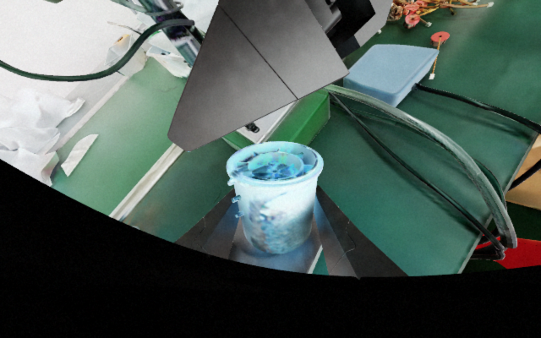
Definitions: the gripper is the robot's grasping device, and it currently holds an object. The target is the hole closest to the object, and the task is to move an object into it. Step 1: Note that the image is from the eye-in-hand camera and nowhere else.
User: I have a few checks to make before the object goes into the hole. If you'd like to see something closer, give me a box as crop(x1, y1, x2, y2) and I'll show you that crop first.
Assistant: crop(200, 120, 400, 320)
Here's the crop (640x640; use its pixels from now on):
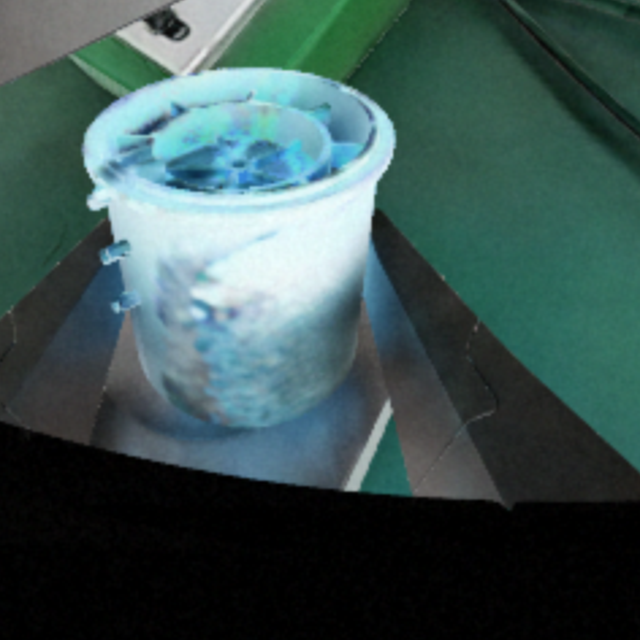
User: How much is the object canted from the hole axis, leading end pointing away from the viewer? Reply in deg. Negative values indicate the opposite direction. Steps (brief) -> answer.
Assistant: Leading end at [245, 326]
50 mm back along its center line: [237, 142]
If it were straight, that would be at [248, 173]
The difference has a component of 35.5 px away from the viewer
At about 3.73 px/mm, that's 35.5 / 3.73 = 9.5 mm
Its rear end leans asin(9.5 / 50) = 11° that way, so its leading end points toward the viewer
Answer: -11
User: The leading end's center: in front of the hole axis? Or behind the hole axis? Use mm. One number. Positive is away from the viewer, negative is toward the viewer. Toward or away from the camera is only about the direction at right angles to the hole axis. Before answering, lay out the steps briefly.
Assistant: Leading end at [245, 326], hole at [205, 321]
Gap along the axis ≈ 5.4 mm
Pushed straight in, it lands at [245, 337]
Its miss has a component of 17.9 px toward the viewer
Scale that way ≈ 3.7 px/mm
Offset = 17.9 / 3.7 = 4.8 mm
Answer: -4.8
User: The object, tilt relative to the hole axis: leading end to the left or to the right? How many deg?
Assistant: 2° right
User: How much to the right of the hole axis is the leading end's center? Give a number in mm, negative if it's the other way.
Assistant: 9.8
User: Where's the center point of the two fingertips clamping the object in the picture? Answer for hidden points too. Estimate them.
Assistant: [252, 217]
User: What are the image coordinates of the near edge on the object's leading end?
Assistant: [253, 429]
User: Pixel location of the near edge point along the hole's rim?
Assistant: [205, 441]
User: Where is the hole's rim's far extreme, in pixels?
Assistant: [204, 234]
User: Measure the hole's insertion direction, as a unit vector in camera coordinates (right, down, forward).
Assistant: [0.02, 0.74, 0.67]
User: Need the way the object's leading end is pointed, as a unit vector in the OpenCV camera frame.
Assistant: [0.05, 0.86, 0.52]
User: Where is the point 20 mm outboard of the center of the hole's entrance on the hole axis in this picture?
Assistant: [201, 273]
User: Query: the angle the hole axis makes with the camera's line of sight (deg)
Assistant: 31
